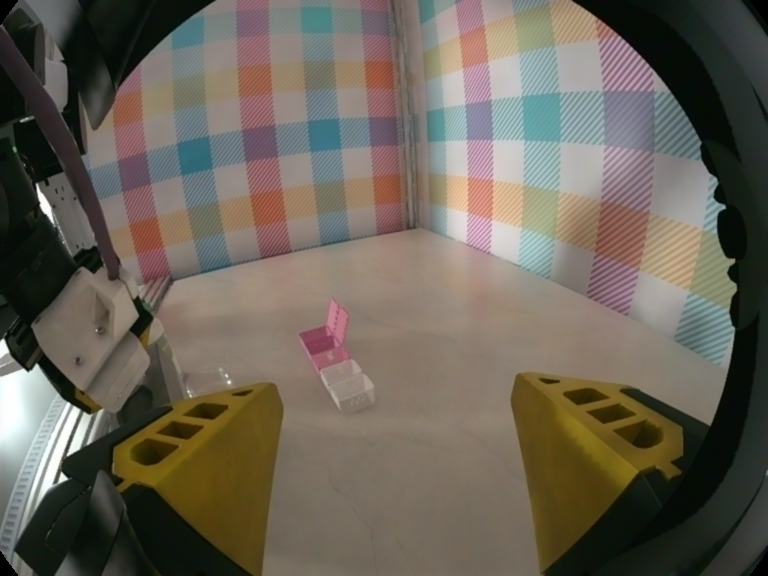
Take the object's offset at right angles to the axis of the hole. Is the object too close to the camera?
No.
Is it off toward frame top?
Yes
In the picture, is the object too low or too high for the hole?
It's too high in the picture.
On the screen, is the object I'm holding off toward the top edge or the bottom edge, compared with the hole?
top
